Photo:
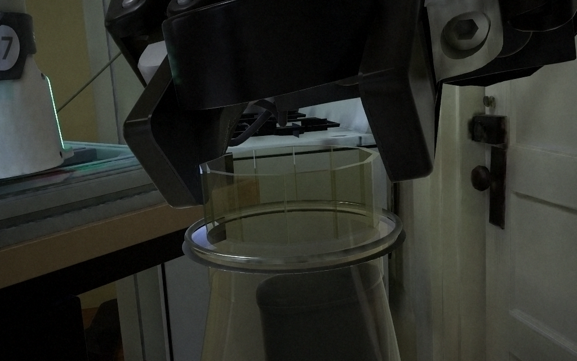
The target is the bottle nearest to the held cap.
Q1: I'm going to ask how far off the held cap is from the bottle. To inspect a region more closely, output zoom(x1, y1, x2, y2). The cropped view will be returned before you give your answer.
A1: zoom(90, 0, 440, 350)
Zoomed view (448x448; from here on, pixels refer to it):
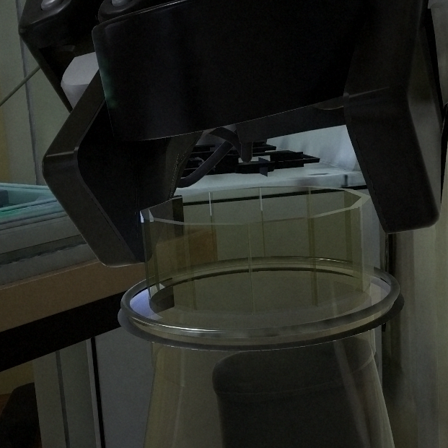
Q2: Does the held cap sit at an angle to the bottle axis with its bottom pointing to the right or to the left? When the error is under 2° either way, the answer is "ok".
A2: right
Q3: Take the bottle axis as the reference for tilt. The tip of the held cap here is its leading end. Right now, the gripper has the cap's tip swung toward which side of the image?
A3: Right
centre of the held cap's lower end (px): [250, 107]
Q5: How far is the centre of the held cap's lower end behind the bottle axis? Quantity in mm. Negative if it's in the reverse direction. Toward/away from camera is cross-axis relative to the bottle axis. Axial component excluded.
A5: 0
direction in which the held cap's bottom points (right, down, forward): [0.23, 0.94, 0.24]
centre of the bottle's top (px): [254, 202]
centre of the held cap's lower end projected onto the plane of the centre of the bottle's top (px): [256, 202]
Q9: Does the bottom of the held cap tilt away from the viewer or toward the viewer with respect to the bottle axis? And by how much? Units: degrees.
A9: away, 3.0°
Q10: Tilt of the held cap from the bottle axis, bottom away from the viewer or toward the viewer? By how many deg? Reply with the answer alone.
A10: away, 3.0°
